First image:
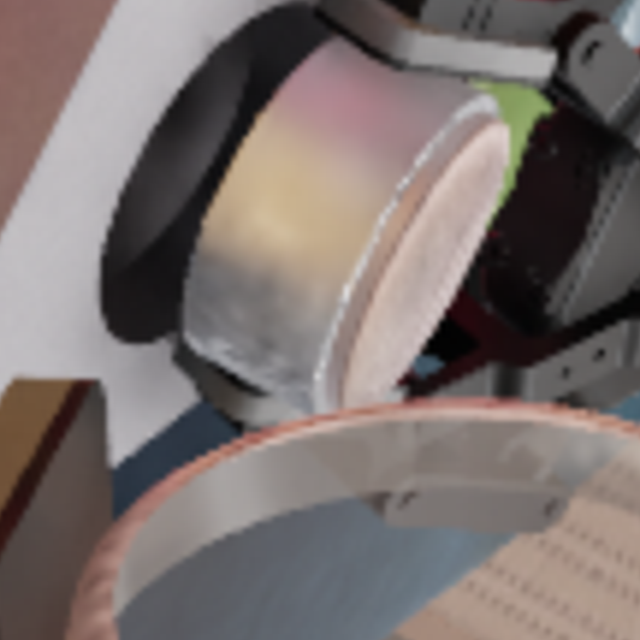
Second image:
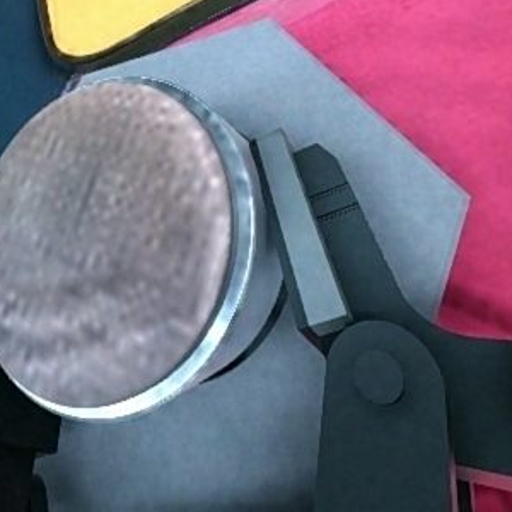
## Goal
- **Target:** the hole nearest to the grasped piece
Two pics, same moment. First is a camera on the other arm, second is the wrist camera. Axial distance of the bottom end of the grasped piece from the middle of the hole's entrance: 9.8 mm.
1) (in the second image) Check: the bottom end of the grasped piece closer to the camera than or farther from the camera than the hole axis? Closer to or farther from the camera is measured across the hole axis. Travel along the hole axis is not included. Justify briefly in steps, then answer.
The second image: leading end at (159,233), hole at (170,236)
The first image: leading end at (280,191), hole at (222,176)
Let g be the gap along the axis, d the offset away from the second image's camera, and s the offset downward in the second image
s ≈ 0.1 mm
In the second image it looks 2.5 mm out along the axis: 0.49 g + 0.87 d = 2.5
In the first image it looks 9.3 mm out along the axis: 0.92 g - 0.08 d + 0.39 s = 9.3
Solving: g = 9.8 mm, d = -2.7 mm
=> closer

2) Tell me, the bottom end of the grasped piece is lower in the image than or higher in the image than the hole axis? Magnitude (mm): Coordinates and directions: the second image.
0.1 mm lower

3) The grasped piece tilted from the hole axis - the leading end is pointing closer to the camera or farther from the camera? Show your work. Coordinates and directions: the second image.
If it were straight, the grasped piece would be seen about 31° from end-on
It's seen about 28° from end-on
Its back end leans 31 - 28 = 3° closer to the camera, so its leading end points farther from the camera
=> farther

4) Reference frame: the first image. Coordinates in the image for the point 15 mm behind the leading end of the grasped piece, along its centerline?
(359,234)

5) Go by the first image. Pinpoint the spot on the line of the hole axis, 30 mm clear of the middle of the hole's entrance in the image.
(373,265)

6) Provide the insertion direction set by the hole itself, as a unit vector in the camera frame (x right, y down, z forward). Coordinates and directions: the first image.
[-0.84, -0.44, 0.32]

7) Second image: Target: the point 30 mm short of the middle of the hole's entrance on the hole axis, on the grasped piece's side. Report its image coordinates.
(97,214)

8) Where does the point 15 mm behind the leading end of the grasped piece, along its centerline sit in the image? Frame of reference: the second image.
(124,228)

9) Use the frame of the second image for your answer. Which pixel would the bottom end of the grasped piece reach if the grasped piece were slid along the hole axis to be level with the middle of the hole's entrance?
(179,239)

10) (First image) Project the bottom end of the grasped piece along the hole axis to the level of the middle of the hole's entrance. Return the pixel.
(231,163)
